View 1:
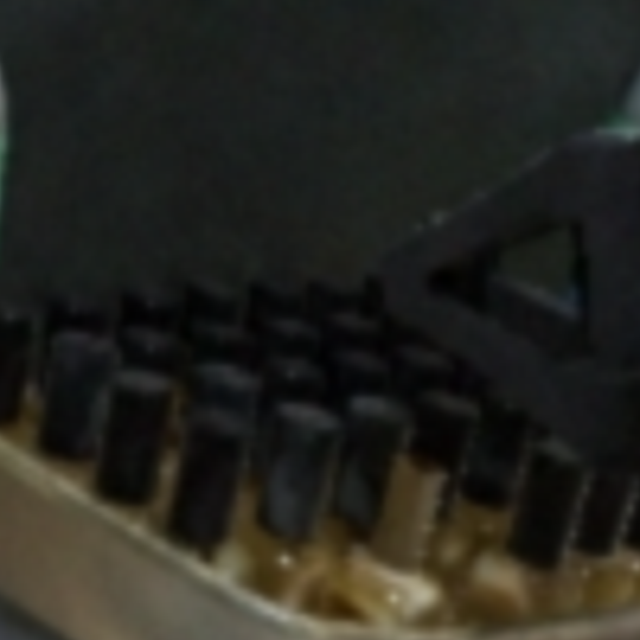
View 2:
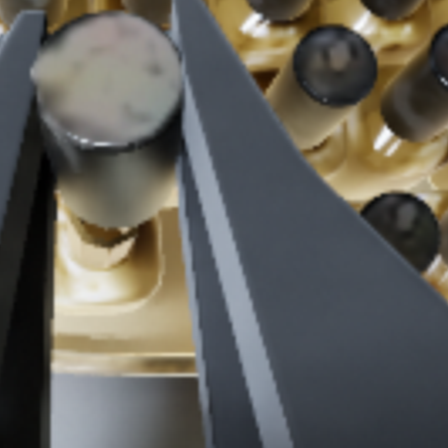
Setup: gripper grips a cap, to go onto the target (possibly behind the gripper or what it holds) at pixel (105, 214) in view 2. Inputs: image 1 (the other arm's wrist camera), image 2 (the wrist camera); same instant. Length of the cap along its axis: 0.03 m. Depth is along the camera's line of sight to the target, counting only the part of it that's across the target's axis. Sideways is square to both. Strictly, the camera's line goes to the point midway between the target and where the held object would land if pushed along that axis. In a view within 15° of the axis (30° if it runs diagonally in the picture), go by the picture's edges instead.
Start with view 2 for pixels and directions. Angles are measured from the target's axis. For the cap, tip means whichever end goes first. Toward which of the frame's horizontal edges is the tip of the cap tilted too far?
Toward the bottom edge
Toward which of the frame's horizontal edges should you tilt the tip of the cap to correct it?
Toward the top edge
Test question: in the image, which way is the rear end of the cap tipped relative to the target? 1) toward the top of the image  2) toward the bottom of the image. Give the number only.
1
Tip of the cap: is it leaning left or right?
Right.
